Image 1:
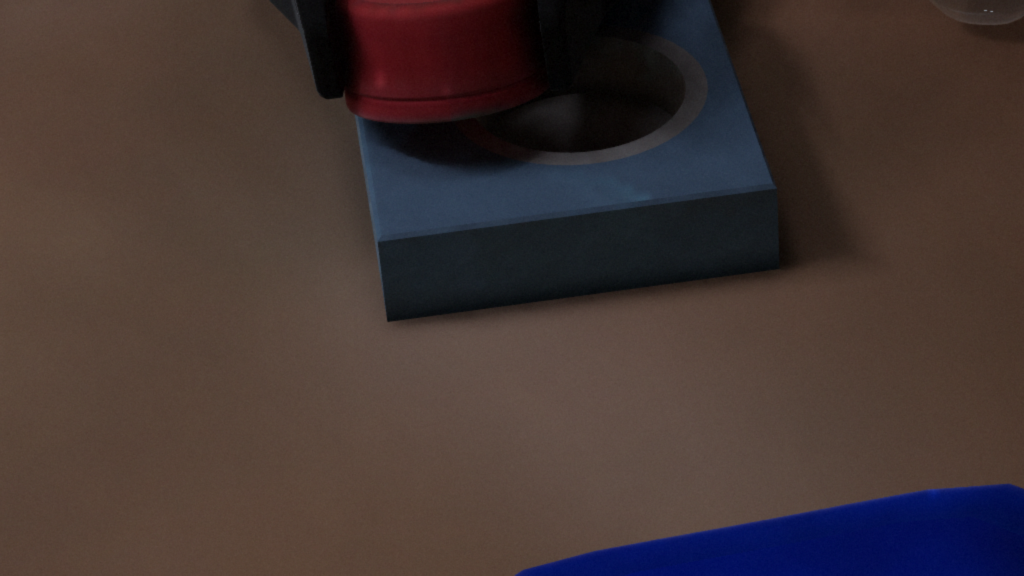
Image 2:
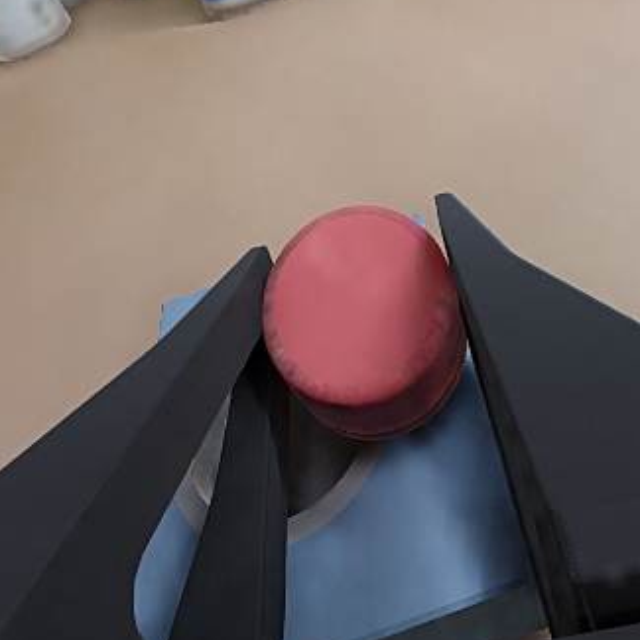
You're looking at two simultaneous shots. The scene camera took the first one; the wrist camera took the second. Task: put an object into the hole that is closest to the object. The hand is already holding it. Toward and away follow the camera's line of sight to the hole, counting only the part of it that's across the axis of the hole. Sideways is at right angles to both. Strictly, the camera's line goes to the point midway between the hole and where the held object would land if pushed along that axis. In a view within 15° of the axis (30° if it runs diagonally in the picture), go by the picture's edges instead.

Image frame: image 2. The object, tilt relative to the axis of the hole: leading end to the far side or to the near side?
far side
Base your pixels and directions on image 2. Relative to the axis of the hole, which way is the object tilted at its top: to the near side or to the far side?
near side
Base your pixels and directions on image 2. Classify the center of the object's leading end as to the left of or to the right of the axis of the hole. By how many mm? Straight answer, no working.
20.2 mm right
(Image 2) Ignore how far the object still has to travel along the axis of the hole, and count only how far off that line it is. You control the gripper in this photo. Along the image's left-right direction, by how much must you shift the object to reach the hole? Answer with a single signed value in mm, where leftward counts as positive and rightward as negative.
+20.2 mm
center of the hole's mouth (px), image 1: [577, 92]
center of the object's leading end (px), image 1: [450, 91]
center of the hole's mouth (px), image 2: [280, 409]
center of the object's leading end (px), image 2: [375, 332]
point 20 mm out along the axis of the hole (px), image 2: [237, 340]
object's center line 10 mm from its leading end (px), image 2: [364, 311]
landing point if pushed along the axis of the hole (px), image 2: [384, 351]
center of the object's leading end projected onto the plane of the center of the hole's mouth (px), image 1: [453, 121]
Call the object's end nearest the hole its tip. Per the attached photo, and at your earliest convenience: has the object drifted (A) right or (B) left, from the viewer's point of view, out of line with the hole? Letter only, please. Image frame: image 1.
B
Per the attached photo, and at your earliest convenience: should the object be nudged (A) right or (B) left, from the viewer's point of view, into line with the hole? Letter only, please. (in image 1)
A
